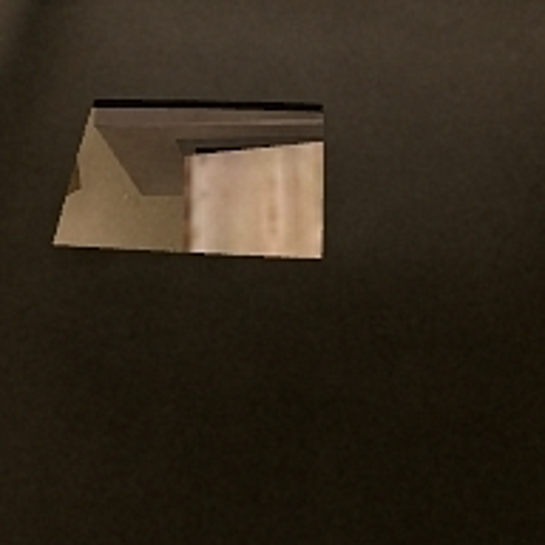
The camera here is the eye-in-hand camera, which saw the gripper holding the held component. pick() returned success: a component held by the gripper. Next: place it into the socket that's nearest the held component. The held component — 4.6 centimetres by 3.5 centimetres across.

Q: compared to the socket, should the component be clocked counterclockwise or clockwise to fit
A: clockwise
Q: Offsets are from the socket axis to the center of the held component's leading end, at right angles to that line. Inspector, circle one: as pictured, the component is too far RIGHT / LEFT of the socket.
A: Right
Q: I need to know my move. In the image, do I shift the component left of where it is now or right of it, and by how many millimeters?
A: Left of it, 3 mm
